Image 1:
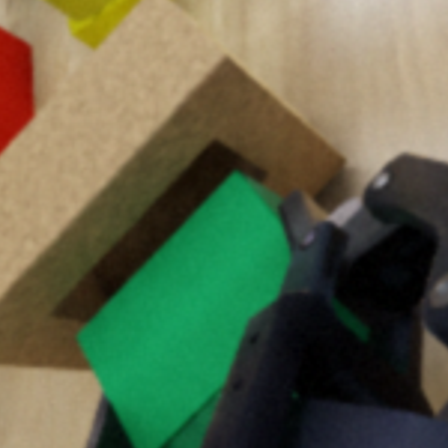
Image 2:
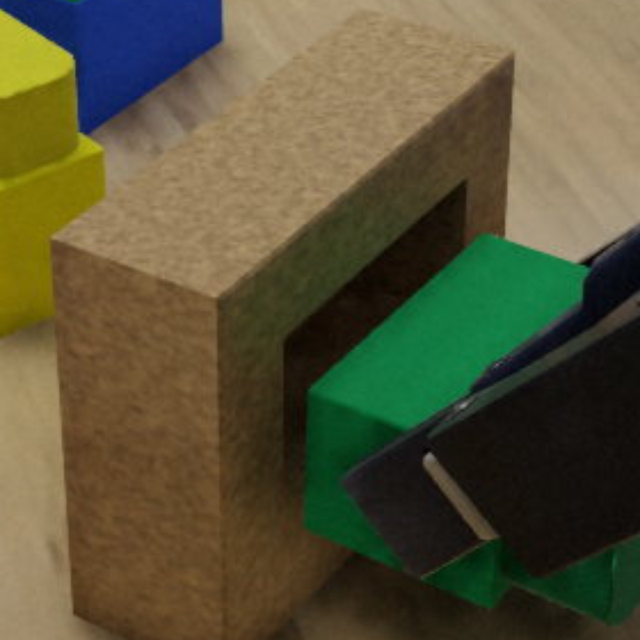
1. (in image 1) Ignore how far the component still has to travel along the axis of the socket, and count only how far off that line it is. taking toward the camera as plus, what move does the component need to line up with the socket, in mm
+7.9 mm
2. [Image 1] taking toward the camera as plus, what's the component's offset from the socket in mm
-7.9 mm
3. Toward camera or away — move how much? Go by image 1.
7.9 mm toward the camera.
